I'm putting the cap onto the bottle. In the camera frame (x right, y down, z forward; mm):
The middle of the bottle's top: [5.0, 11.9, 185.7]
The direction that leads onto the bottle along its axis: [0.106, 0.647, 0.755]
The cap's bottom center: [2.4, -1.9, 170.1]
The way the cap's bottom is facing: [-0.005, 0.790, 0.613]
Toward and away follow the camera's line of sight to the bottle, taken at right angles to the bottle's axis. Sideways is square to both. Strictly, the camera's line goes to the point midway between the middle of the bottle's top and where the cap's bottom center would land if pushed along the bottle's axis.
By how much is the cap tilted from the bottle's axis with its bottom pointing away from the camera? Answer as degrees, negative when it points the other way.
-11
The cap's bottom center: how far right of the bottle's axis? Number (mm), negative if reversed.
-0.3
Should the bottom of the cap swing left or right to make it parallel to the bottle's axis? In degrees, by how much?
7 degrees right
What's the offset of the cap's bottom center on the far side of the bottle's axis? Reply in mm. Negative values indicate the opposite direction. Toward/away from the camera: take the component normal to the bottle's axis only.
0.3
